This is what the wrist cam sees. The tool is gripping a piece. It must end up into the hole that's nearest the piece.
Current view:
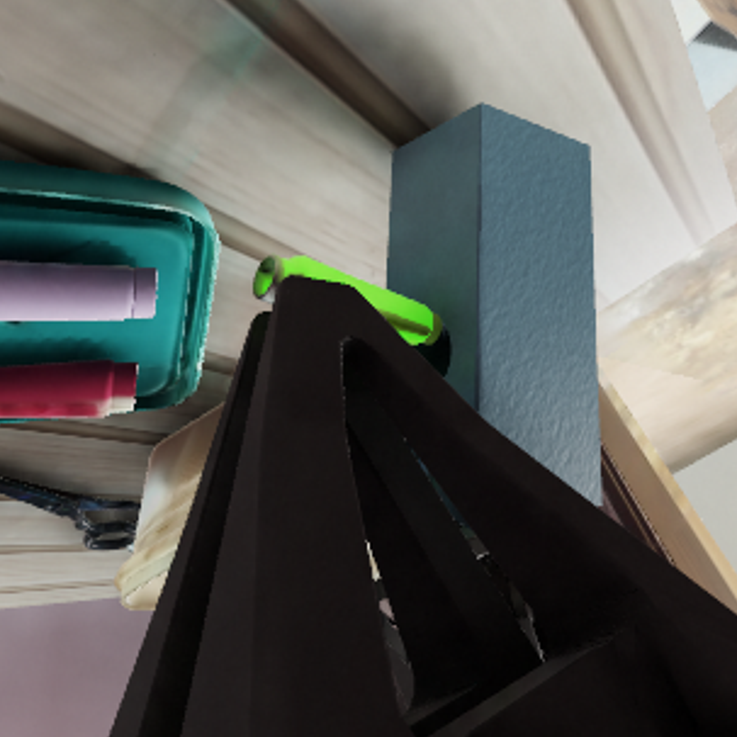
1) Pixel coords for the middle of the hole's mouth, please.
(430,350)
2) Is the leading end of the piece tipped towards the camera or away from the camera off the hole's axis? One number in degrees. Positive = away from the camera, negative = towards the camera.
8
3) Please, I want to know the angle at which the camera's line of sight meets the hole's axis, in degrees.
53 degrees
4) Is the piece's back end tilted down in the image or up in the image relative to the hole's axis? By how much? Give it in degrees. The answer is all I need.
up, 10 degrees
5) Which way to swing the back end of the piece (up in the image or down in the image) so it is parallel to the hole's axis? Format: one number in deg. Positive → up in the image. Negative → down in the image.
-10
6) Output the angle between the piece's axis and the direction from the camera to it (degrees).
46 degrees
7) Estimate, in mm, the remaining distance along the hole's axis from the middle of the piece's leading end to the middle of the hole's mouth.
1 mm
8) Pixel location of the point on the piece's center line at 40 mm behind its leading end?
(276,278)
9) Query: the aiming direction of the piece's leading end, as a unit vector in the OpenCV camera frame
[0.73, 0.33, 0.60]
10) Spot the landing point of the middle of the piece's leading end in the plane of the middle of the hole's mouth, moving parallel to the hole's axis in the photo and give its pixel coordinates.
(434,329)
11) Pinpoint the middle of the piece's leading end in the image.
(431,328)
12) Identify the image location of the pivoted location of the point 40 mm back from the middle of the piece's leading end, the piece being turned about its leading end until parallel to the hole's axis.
(256,317)
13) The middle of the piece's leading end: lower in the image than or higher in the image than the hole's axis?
higher
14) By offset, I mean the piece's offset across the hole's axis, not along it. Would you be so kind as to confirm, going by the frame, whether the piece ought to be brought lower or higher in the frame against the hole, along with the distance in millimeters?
Lower, 5 mm
